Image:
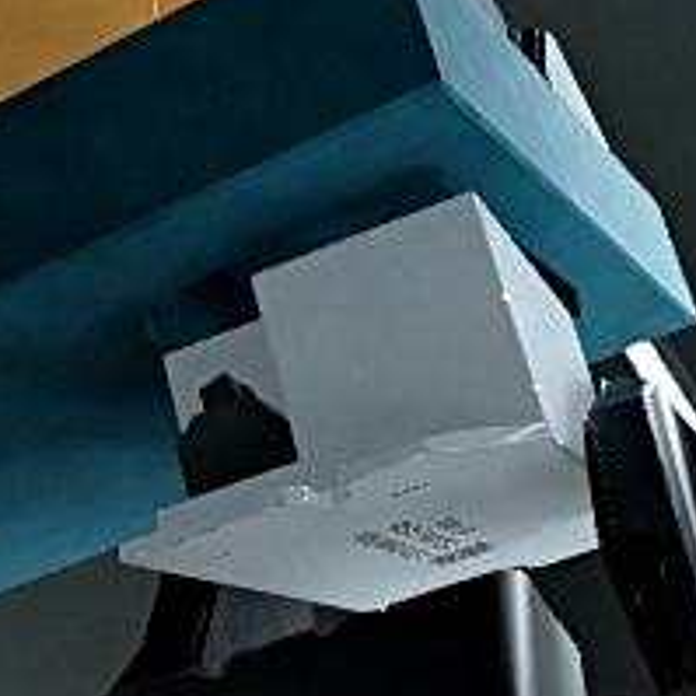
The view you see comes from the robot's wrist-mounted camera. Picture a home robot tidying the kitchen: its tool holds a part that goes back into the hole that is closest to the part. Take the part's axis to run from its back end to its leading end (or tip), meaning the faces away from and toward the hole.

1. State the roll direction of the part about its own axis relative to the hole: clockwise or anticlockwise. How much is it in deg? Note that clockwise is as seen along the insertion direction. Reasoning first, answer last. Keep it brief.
Across its leading end, its midline runs from [228, 389] to [538, 271]
Matched to the hole, that would run from [235, 392] to [533, 267]
So it's rolled about 6° clockwise
Final answer: 6° clockwise
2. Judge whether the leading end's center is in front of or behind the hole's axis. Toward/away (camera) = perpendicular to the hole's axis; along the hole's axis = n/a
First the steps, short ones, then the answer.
Leading end at [379, 332], hole at [378, 317]
Gap along the axis ≈ 3.8 mm
Pushed straight in, it lands at [370, 302]
Its miss has a component of 16.9 px toward the viewer
Scale that way ≈ 2.82 px/mm
Offset = 16.9 / 2.82 = 6.0 mm
Final answer: in front
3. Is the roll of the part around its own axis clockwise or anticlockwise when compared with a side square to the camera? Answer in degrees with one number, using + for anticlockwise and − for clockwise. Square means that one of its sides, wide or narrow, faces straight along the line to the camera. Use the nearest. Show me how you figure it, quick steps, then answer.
Across its leading end, its midline runs from [228, 389] to [538, 271]
Square to the camera, that would run from [217, 380] to [542, 282]
So it's rolled about 13° anticlockwise
Final answer: 13
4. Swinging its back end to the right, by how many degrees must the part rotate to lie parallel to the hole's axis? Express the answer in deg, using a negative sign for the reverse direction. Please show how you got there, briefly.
Leading end at [379, 332]
20 mm back along its center line: [427, 493]
If it were straight, that would be at [425, 493]
The difference has a component of 1.9 px to the right
At about 8.86 px/mm, that's 1.9 / 8.86 = 0.2 mm
Its back end leans asin(0.2 / 20) = 1° that way, so its leading end points to the left
Final answer: -1
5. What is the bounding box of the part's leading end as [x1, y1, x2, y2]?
[173, 187, 563, 432]
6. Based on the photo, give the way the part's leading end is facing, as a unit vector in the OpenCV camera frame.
[-0.26, -0.92, 0.30]
